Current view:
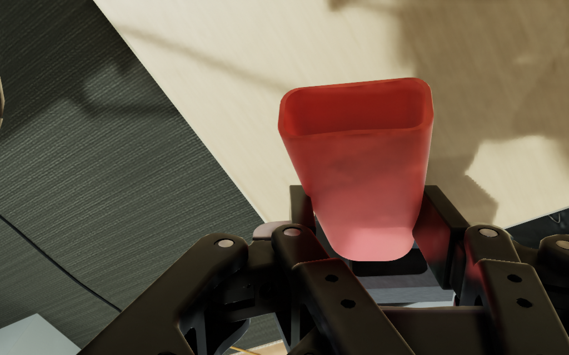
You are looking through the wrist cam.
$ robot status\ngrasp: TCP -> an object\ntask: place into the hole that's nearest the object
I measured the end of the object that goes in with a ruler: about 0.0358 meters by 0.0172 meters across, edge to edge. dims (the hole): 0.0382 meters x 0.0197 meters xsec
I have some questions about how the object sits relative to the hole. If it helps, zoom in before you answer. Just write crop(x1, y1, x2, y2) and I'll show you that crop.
crop(190, 35, 510, 355)
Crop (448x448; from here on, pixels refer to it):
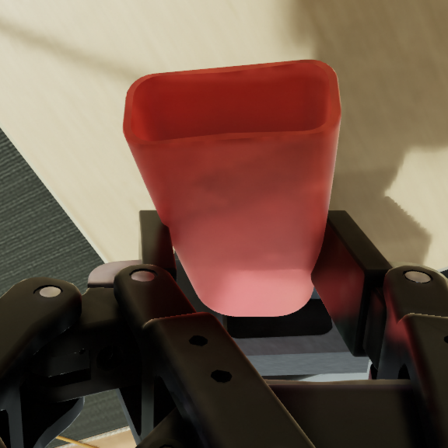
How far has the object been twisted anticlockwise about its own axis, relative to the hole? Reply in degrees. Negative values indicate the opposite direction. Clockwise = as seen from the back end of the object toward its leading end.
-2
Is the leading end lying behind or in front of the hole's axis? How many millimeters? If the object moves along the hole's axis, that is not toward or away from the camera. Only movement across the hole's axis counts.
0.1 mm in front
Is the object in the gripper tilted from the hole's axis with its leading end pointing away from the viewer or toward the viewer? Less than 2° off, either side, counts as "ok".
away
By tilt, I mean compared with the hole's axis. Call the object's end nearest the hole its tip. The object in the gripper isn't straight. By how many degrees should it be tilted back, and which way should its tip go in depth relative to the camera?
4°, tip toward the camera
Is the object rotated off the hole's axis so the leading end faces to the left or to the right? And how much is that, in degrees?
1° left
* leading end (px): [256, 297]
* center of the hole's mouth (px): [276, 310]
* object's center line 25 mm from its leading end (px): [251, 266]
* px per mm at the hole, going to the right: 2.9
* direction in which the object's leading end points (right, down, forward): [0.22, 0.50, 0.84]
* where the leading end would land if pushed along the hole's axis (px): [258, 312]
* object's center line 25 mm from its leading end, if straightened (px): [249, 262]
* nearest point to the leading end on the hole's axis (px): [274, 294]
